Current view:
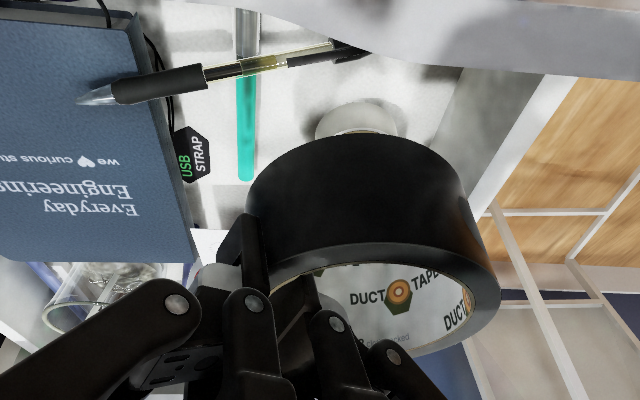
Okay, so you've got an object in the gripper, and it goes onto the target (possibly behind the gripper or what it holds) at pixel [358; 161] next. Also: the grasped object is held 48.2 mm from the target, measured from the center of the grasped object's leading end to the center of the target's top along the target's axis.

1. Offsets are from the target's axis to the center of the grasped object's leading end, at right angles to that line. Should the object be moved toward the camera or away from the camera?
away from the camera

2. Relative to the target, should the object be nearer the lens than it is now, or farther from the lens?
Farther

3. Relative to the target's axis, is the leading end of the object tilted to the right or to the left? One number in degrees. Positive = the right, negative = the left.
0

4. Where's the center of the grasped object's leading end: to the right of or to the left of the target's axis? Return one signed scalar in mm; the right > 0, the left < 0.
-5

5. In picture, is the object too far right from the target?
No

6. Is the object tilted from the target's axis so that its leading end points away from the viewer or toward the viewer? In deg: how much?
away, 2 deg

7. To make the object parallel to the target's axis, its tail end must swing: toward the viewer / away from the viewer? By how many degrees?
away, 2 deg
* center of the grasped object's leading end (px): (353, 216)
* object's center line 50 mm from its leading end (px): (362, 322)
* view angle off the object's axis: 52 deg
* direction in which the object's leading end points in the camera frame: [-0.01, -0.76, 0.65]
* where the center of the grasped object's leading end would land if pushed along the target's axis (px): (346, 143)
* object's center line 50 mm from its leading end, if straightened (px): (362, 324)
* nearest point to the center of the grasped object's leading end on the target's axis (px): (366, 232)
